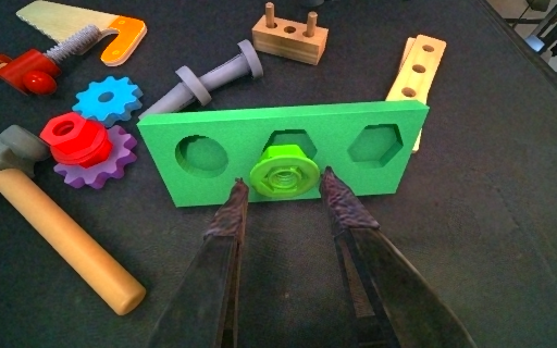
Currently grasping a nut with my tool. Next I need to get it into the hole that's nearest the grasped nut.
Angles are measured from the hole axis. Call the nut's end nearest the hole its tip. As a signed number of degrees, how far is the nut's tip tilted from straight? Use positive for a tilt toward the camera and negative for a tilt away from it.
+14.1°
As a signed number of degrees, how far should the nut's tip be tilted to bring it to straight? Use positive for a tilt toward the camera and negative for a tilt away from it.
-14.1°
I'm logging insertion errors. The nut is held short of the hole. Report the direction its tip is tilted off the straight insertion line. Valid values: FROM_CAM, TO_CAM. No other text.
TO_CAM
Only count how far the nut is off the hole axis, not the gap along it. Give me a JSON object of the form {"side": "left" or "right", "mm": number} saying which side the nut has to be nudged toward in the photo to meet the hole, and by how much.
{"side": "right", "mm": 4.0}
